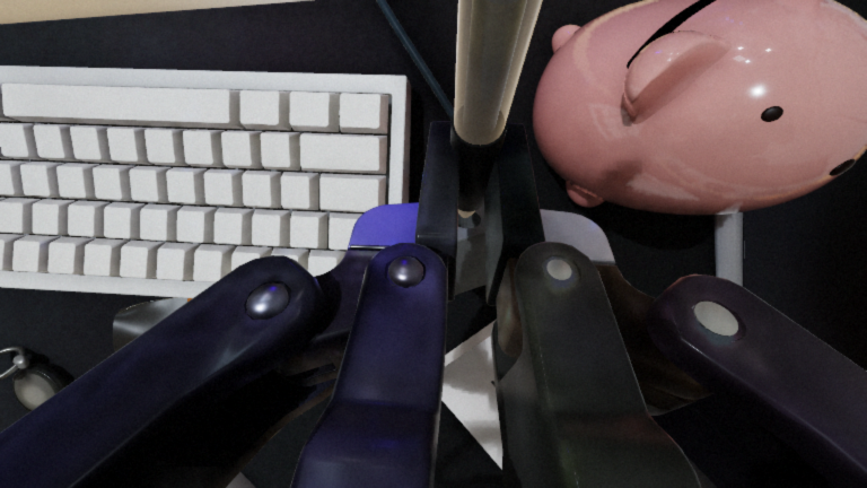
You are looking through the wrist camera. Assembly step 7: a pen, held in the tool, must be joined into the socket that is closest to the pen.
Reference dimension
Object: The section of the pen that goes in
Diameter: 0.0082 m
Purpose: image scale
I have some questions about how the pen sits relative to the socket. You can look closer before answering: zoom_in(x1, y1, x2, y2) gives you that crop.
zoom_in(410, 110, 550, 250)
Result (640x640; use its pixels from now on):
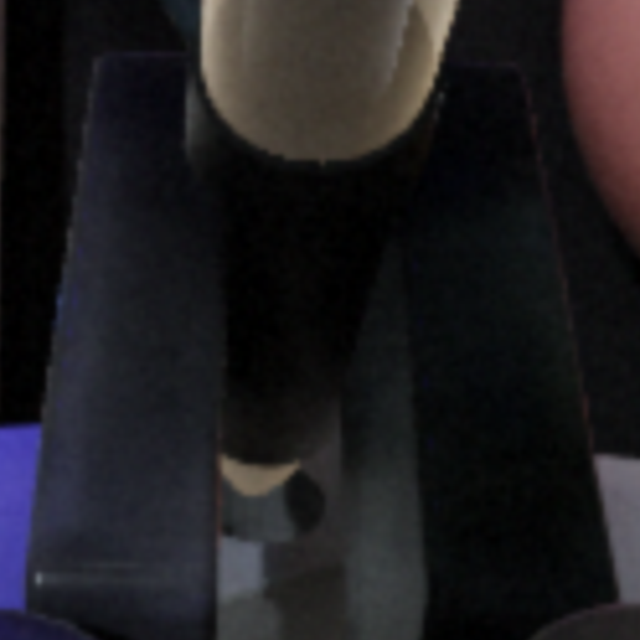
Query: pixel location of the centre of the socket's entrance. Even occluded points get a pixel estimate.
(259, 499)
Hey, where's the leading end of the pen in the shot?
(253, 473)
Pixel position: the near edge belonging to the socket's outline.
(254, 543)
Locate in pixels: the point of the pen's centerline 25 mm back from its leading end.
(273, 346)
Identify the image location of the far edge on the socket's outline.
(263, 458)
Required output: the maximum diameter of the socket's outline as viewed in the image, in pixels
133
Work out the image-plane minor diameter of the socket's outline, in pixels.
84
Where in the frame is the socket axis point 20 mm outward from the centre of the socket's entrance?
(281, 288)
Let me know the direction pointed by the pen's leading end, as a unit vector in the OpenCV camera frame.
[0.05, 0.22, 0.97]
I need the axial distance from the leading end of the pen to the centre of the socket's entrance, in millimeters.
5
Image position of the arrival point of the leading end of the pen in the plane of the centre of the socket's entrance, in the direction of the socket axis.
(247, 525)
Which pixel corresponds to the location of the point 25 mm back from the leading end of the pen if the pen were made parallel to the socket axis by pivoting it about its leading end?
(283, 177)
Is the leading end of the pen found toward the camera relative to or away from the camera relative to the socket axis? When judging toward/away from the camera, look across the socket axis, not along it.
Toward
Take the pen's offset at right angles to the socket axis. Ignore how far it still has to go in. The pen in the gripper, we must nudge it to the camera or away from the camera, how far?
Away from the camera, 3 mm.
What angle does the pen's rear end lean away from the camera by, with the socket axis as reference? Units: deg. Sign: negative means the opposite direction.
-33
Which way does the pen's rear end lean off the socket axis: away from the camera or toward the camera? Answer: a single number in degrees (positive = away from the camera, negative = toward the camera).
-33
